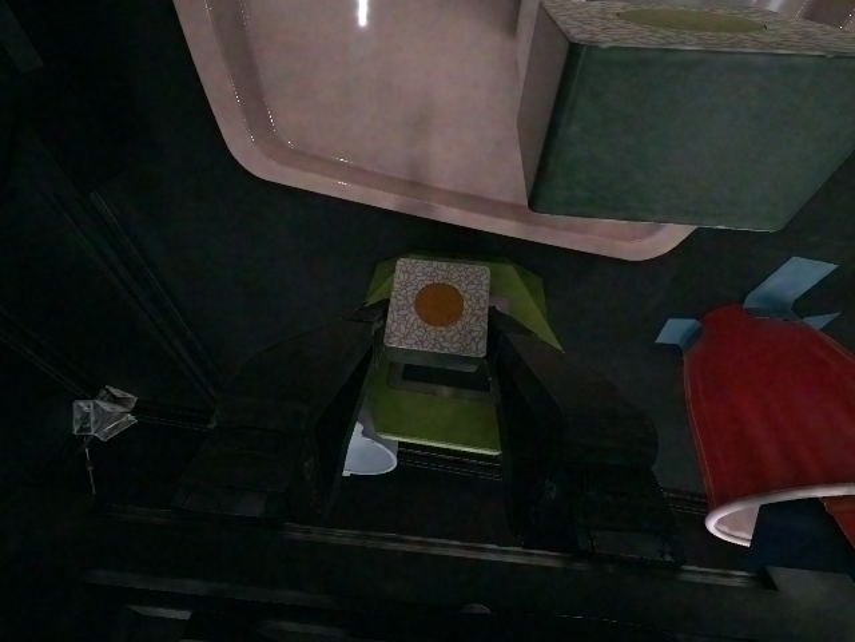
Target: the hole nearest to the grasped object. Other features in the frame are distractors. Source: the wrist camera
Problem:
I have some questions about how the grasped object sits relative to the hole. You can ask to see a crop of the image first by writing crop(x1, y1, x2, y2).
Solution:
crop(310, 240, 530, 460)
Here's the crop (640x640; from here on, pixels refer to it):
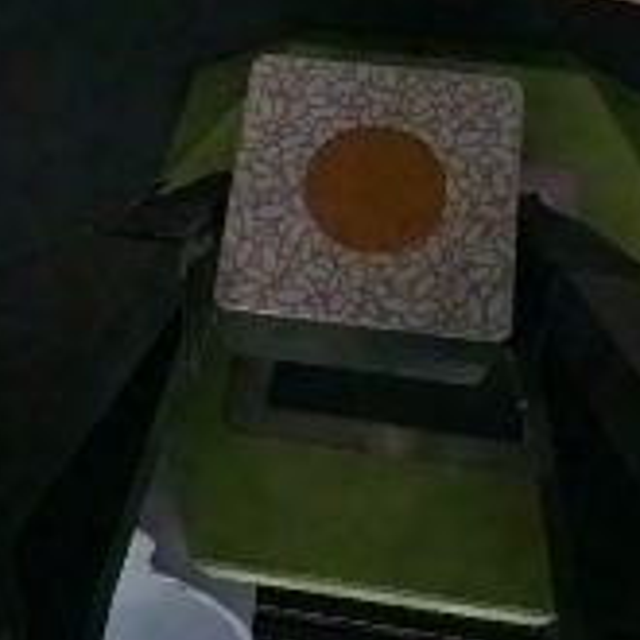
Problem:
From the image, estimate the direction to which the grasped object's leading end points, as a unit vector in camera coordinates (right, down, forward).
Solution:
[-0.03, 0.38, 0.92]
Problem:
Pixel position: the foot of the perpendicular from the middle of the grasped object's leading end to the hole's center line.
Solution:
(410,272)
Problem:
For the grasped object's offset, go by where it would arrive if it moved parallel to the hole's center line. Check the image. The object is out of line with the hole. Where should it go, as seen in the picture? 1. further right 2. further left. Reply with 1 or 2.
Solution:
1
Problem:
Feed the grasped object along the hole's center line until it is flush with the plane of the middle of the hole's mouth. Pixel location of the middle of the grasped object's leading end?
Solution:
(367,269)
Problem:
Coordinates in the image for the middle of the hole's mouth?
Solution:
(408,292)
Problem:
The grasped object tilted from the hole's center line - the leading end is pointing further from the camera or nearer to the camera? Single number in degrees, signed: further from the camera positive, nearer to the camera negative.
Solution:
1
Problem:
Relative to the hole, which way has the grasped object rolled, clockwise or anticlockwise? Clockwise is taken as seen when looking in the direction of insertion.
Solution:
anticlockwise
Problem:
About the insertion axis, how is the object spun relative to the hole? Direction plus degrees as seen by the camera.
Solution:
CCW 2°
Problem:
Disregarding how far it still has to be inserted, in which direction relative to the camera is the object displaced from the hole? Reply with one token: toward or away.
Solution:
away
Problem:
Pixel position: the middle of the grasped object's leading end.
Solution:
(366,248)
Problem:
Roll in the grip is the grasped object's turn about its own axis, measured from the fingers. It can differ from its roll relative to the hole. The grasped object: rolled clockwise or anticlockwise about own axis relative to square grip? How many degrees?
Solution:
clockwise, 1°
